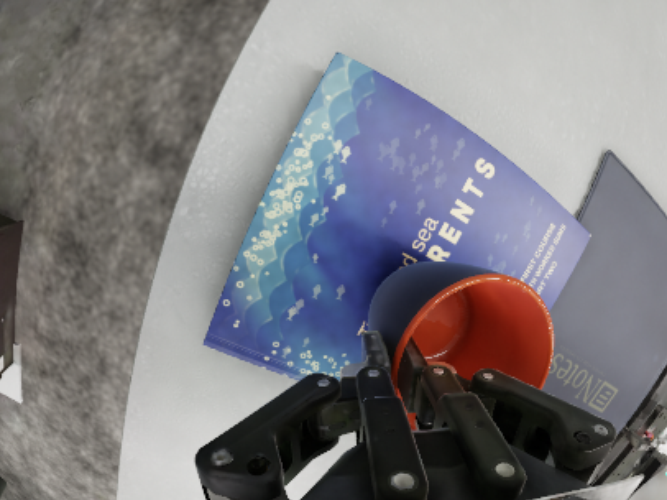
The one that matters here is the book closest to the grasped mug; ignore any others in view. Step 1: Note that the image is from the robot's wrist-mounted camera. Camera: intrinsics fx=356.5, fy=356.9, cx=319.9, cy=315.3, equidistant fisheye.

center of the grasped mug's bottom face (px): [419, 315]
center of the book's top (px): [423, 282]
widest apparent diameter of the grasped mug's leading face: 106 px
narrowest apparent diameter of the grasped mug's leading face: 94 px
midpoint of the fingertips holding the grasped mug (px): [384, 351]
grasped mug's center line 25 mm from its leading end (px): [433, 327]
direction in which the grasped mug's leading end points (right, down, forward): [-0.09, -0.30, 0.95]
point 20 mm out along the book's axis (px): [434, 292]
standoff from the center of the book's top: 9.9 mm
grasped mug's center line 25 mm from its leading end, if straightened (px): [432, 332]
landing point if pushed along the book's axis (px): [414, 309]
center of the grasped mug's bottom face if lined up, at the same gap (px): [428, 287]
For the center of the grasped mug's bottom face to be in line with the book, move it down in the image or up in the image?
up
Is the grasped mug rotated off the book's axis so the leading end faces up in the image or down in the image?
down
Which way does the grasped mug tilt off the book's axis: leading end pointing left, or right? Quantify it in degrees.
1° left
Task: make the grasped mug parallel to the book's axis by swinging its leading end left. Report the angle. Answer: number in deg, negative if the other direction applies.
-1
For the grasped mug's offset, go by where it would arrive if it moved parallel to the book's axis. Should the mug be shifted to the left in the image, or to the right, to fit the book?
It should be shifted to the right.
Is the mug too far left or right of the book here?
left
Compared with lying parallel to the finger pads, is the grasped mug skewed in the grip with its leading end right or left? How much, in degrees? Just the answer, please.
5° left
